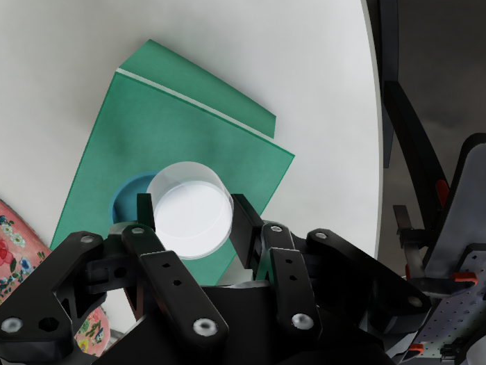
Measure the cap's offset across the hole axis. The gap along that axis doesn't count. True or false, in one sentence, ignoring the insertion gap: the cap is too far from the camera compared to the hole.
False, it is not too far from the camera.

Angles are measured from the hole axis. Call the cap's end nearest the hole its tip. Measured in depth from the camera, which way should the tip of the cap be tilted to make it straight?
Toward the camera

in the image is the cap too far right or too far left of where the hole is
too far right

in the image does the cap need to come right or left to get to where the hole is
left
